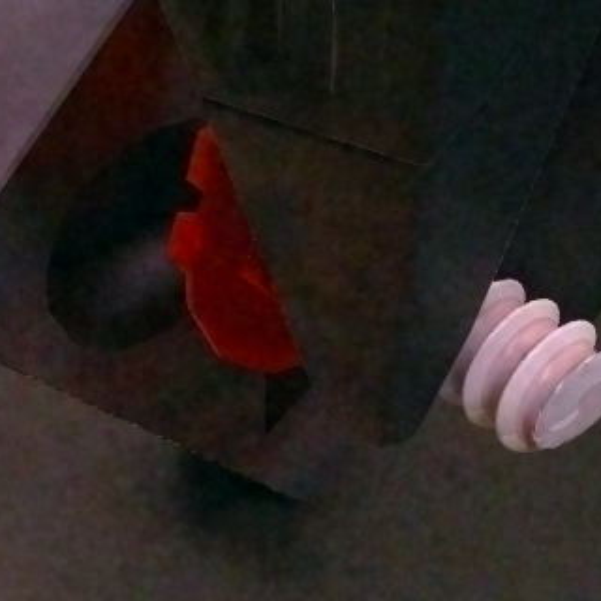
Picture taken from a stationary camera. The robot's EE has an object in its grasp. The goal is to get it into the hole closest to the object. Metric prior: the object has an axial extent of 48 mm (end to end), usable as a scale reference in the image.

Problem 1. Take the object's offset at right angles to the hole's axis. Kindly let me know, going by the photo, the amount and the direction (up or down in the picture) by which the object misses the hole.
Up, 12.8 mm

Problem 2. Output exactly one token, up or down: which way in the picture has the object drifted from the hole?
up

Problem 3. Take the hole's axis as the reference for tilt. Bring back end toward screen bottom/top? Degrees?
Toward screen bottom, 2.1°

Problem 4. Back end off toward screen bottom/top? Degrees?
Toward screen top, 2.1°

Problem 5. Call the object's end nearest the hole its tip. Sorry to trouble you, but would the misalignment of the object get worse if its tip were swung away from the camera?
Yes

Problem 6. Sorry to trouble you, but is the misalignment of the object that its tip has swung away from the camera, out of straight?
Yes

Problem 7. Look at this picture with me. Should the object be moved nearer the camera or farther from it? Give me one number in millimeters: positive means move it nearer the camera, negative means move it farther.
-4.1 mm
